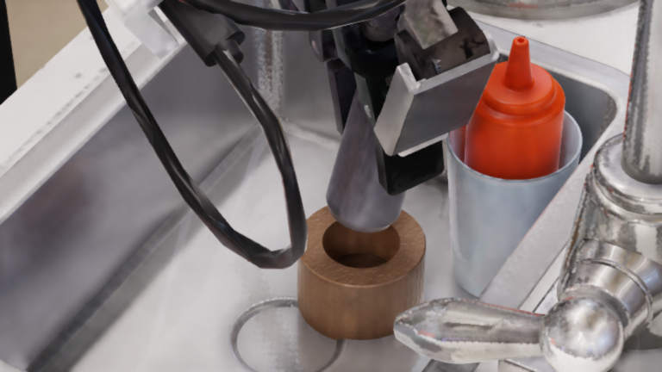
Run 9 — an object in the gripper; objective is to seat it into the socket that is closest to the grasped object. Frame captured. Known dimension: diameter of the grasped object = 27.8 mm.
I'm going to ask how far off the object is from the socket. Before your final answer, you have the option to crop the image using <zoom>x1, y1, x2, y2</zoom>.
<zoom>280, 130, 450, 300</zoom>
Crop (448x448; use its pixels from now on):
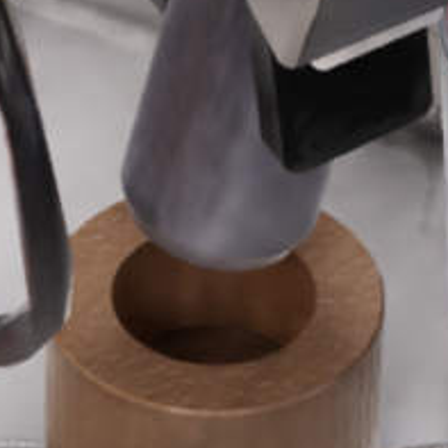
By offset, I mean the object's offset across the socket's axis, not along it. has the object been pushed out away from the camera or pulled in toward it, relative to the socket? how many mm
pushed out away from the camera, 4.3 mm
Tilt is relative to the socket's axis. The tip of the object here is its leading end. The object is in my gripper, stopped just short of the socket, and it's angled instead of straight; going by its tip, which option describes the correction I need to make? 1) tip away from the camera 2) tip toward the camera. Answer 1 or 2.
1
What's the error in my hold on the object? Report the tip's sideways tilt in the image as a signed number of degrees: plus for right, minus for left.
-13°
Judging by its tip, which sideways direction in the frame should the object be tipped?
Right
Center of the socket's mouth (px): (214, 294)
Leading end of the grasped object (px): (212, 216)
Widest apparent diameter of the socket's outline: 206 px
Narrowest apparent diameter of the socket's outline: 140 px
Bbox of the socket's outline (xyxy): [111, 225, 316, 364]
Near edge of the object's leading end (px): (212, 272)
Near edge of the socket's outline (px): (213, 365)
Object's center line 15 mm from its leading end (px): (237, 131)
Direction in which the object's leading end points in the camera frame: [-0.22, 0.78, 0.59]
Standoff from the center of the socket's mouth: 10.6 mm
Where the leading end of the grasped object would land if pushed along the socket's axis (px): (211, 272)
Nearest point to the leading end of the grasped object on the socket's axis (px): (215, 237)
